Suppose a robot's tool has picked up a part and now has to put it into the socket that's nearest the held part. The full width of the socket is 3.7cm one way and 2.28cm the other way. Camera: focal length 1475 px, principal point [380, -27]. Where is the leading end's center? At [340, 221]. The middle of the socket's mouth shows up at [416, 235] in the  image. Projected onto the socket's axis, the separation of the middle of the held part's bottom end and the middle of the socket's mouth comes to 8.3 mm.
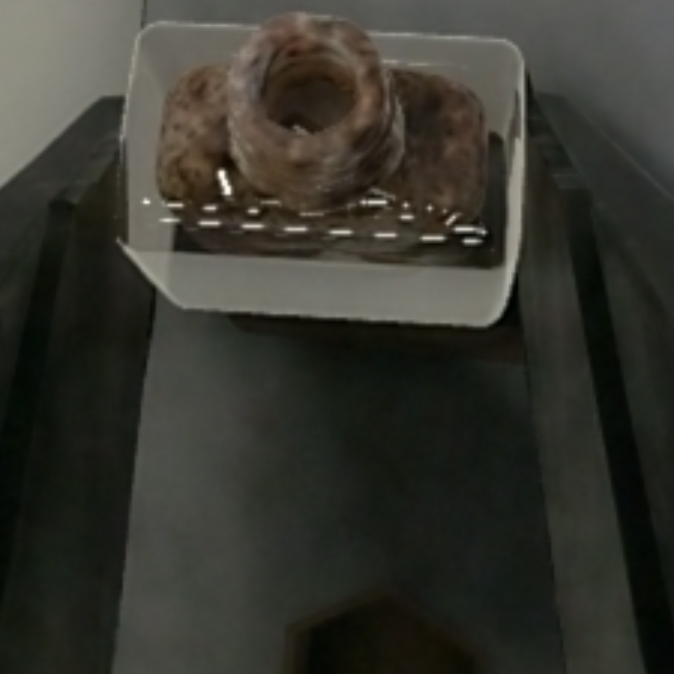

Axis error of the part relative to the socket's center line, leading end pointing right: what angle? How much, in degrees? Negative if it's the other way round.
-6
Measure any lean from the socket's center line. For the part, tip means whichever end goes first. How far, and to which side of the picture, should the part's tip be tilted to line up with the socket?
6° to the right
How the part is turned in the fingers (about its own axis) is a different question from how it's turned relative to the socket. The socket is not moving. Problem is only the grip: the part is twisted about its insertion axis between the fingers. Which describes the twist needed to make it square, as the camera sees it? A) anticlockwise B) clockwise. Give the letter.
A
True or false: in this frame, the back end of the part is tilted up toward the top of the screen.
True
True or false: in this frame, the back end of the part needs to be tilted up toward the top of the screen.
False
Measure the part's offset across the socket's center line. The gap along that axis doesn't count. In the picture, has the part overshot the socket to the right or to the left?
It has overshot to the left.
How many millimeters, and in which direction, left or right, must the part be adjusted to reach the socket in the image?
6.9 mm, right
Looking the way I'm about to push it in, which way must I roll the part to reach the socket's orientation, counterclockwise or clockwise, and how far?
Clockwise, 3°.
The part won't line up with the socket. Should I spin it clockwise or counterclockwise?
Spin it 3° clockwise.
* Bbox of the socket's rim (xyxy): [242, 115, 596, 359]
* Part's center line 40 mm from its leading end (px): [312, 105]
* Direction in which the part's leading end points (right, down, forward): [0.03, 0.38, 0.92]
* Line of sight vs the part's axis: 13°
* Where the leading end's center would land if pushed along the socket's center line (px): [353, 209]
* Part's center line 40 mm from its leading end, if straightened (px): [255, 307]
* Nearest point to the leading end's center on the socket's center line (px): [407, 249]
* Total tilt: 23°
